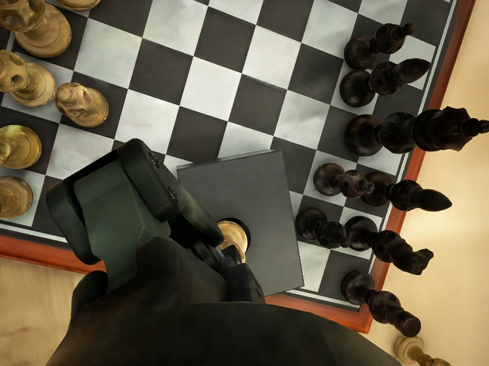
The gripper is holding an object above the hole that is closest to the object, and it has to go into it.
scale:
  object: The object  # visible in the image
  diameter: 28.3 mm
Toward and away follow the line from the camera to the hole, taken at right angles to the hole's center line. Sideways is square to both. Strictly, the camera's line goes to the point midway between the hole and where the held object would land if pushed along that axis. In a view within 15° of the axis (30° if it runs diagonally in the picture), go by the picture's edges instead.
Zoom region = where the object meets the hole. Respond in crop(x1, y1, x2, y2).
crop(190, 190, 290, 290)
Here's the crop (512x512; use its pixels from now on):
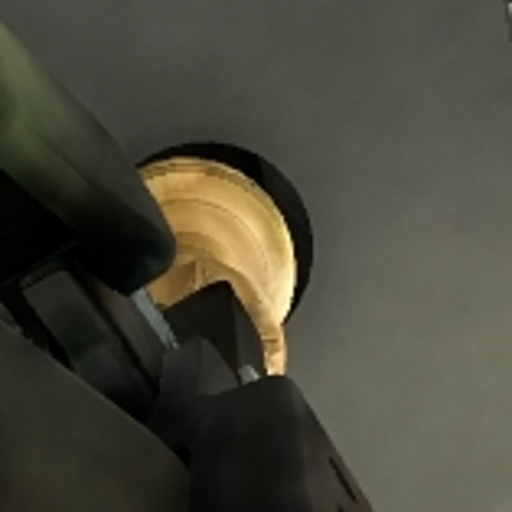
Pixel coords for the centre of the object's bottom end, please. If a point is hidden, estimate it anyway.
[185, 262]
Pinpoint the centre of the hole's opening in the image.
[201, 254]
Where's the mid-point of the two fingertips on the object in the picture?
[171, 407]
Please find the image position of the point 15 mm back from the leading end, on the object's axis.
[185, 289]
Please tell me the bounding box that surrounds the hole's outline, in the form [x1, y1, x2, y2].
[87, 142, 313, 365]
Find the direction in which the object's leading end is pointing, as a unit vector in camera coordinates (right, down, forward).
[-0.05, -0.06, 1.00]
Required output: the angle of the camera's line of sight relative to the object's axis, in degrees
13°
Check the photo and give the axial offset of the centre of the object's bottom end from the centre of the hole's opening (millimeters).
3.9 mm
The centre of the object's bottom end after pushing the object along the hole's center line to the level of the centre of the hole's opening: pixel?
[181, 254]
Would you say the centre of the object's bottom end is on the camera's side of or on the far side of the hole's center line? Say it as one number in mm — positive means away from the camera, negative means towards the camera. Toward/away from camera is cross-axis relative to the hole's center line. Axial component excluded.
-1.4
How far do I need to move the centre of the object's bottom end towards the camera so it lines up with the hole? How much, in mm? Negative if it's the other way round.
-1.4
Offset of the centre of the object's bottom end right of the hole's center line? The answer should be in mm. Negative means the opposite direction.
-2.3
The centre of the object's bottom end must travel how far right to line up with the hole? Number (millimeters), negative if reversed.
2.3
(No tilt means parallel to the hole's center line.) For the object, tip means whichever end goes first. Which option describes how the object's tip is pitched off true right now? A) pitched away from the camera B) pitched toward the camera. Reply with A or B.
A
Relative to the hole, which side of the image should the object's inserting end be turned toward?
Left
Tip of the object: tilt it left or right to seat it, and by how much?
Left by 6°
